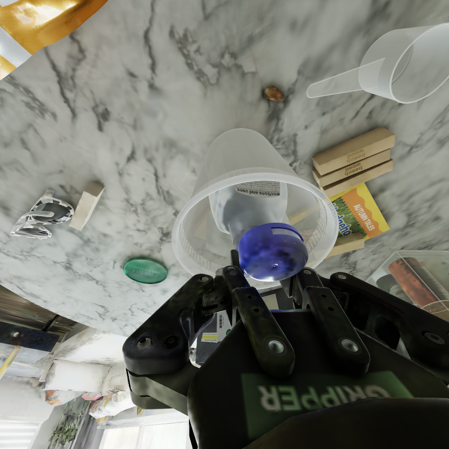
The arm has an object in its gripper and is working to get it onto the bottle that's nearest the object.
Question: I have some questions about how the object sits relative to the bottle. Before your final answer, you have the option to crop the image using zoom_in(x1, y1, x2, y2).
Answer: zoom_in(190, 180, 330, 320)
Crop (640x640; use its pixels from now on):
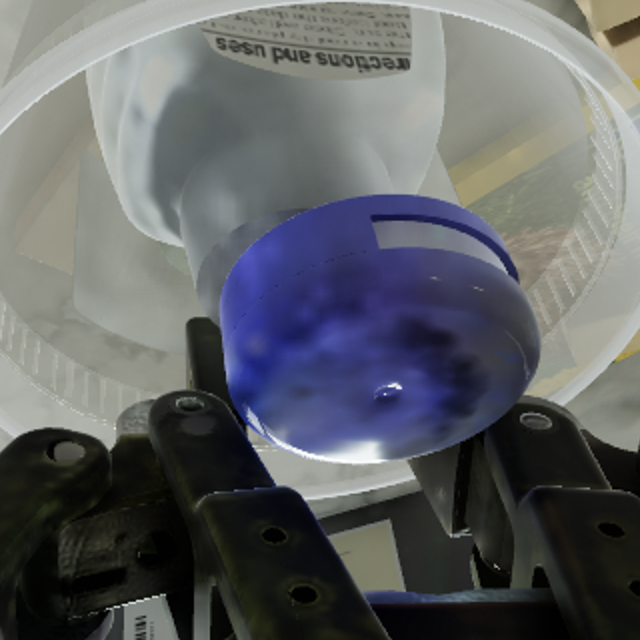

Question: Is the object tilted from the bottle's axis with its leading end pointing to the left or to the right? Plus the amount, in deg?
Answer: 0 deg

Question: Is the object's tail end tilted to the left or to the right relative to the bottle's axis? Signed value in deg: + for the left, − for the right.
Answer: 0

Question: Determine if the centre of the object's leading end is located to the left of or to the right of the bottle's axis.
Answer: Right

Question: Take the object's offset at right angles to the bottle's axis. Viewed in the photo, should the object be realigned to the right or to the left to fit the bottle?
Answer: Left

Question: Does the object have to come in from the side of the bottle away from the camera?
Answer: No

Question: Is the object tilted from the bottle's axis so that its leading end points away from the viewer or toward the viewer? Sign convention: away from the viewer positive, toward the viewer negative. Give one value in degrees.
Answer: -1

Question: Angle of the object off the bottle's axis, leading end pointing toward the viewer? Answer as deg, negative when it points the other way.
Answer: 1
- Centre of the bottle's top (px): (298, 283)
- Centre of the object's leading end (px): (363, 298)
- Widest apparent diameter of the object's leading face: 296 px
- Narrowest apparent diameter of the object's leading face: 186 px
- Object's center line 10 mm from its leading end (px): (378, 357)
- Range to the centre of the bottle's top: 13.4 cm
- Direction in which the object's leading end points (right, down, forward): [-0.03, -0.68, 0.73]
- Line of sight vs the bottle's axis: 48 deg
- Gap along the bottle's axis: 8 mm
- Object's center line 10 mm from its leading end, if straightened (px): (377, 356)
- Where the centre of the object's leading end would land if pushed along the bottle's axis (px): (353, 259)
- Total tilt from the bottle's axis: 1 deg
